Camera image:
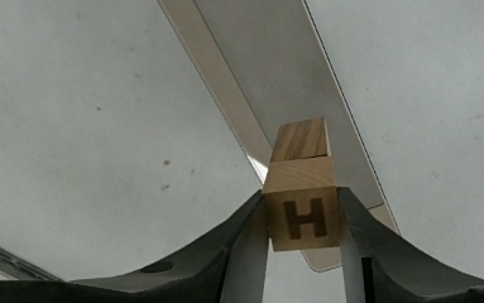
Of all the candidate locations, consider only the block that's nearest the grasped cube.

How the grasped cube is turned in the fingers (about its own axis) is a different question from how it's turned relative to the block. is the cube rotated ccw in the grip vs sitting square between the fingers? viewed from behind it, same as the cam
yes
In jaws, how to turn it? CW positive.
+6°
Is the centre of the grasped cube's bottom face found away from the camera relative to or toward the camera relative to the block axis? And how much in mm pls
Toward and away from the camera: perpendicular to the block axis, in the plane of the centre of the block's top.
1.6 mm toward
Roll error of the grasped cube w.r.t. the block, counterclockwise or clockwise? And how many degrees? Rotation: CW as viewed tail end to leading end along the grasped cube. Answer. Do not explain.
4° clockwise
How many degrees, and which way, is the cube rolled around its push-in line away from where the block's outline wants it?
4° clockwise.
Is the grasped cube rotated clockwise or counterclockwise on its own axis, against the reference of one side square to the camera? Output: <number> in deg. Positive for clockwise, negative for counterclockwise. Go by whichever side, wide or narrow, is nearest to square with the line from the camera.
-10
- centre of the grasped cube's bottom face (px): (304, 186)
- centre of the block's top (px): (303, 185)
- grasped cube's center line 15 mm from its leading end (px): (303, 202)
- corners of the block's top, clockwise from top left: (268, 163), (328, 153), (338, 205), (282, 213)
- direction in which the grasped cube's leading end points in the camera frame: [0.06, -0.43, 0.90]
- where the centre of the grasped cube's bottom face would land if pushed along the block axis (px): (304, 182)
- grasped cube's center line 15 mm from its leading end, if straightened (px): (303, 202)
